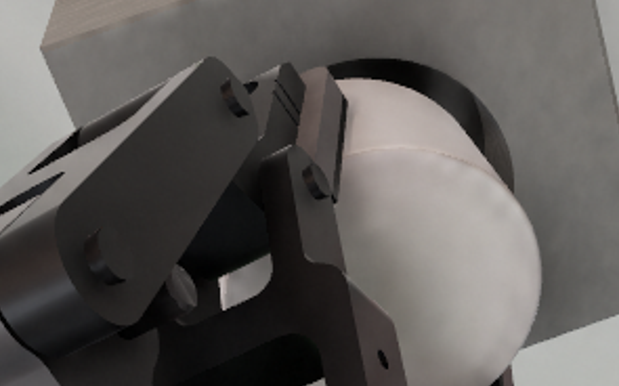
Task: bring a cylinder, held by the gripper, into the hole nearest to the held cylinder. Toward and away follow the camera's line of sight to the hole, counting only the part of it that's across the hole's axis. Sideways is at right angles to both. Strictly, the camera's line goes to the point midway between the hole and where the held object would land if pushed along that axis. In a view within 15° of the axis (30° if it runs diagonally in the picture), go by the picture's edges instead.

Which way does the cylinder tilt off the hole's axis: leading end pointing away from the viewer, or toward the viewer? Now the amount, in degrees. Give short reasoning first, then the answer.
Leading end at [349, 209]
30 mm back along its center line: [378, 280]
If it were straight, that would be at [376, 278]
The difference has a component of 2.4 px away from the viewer
At about 5.14 px/mm, that's 2.4 / 5.14 = 0.5 mm
Its tail end leans asin(0.5 / 30) = 1° that way, so its leading end points toward the viewer
So: 1° toward
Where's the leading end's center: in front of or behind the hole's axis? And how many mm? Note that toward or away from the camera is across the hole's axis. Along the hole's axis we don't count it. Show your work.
Leading end at [349, 209], hole at [370, 202]
Gap along the axis ≈ 3.3 mm
Pushed straight in, it lands at [346, 203]
Its miss has a component of 8.2 px toward the viewer
Scale that way ≈ 4.6 px/mm
Offset = 8.2 / 4.6 = 1.8 mm
So: 1.8 mm in front
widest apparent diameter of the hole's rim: 297 px
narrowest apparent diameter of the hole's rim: 268 px
